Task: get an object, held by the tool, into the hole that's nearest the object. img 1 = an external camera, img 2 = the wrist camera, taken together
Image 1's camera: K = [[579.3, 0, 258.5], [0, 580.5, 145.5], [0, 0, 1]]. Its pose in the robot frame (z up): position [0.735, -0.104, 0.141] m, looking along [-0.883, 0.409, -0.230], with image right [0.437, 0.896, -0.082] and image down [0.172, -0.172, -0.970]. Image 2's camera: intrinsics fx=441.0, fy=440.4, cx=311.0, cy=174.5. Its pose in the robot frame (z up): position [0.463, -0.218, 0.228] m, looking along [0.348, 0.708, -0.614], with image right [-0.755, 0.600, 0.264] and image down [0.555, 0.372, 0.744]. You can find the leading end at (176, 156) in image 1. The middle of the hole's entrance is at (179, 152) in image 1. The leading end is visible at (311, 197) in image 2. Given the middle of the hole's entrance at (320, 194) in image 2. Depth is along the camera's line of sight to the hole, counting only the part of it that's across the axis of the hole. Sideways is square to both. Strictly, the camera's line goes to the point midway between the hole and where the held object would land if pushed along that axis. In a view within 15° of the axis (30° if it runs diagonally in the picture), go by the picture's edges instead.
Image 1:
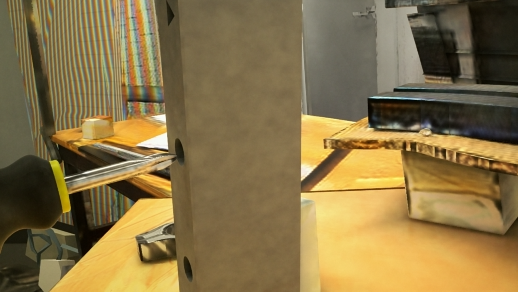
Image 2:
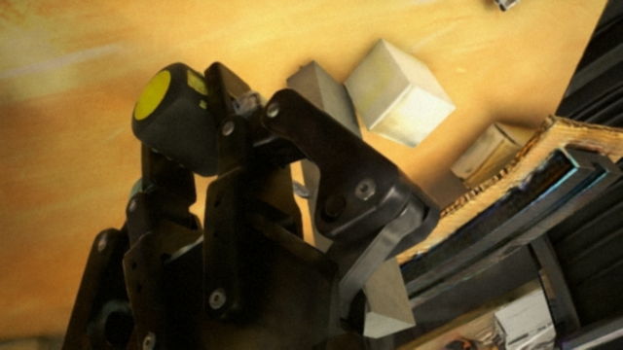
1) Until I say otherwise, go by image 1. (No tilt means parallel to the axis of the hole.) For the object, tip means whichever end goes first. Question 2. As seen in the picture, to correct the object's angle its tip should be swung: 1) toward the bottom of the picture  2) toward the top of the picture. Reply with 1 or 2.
1

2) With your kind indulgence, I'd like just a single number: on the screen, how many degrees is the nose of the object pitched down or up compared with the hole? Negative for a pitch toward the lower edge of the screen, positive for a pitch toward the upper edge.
+4°
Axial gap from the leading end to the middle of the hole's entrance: 2.6 mm
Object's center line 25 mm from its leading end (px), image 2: (279, 177)

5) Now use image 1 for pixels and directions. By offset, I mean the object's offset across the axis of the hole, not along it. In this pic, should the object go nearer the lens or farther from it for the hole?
Farther

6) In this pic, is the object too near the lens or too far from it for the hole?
Too near
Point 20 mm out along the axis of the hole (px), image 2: (297, 180)
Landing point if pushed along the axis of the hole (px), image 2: (314, 199)
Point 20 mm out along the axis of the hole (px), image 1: (122, 162)

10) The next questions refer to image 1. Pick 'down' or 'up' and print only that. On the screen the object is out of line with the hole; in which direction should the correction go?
up

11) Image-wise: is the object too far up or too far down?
Too far down
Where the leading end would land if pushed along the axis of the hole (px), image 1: (183, 155)
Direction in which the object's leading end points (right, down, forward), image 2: [0.61, 0.43, 0.66]
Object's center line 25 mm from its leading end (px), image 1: (103, 175)
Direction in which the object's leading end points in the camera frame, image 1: [0.89, -0.24, 0.39]

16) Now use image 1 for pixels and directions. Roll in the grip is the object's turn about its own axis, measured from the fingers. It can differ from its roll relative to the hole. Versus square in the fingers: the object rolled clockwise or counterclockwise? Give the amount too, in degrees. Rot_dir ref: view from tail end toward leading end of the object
Clockwise, 10°

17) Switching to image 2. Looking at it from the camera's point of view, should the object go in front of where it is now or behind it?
front

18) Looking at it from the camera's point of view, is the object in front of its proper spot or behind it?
behind
